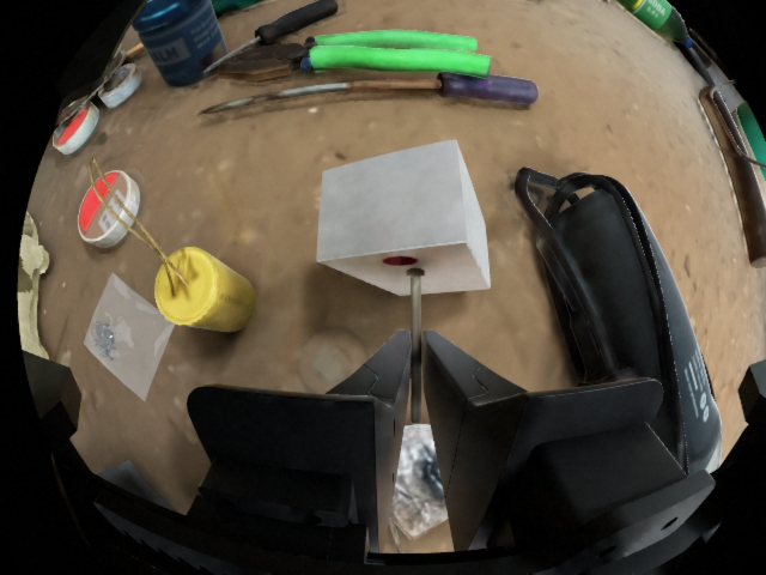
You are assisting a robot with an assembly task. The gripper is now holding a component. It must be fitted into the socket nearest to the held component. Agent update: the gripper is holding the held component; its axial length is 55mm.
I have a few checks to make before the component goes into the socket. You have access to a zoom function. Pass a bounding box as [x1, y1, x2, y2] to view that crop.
[370, 240, 490, 360]
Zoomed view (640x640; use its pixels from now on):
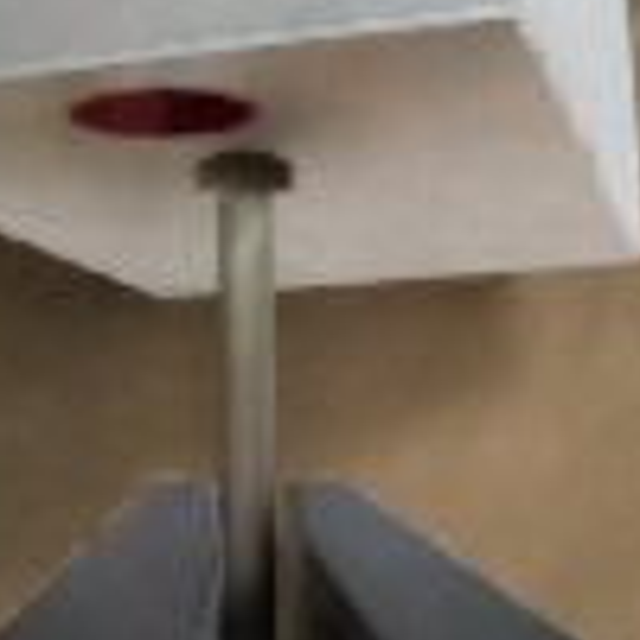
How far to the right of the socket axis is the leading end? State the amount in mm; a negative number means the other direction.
5.2
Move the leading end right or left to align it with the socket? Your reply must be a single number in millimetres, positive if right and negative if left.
-5.2
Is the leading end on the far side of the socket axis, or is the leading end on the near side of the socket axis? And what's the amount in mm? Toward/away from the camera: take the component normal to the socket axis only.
far side, 4.5 mm
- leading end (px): [243, 155]
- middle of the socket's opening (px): [164, 113]
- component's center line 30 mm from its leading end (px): [248, 598]
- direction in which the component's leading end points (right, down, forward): [0.00, -0.98, 0.18]
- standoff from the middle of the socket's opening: 1.8 mm
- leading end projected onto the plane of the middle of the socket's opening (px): [242, 129]
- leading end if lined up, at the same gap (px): [164, 140]
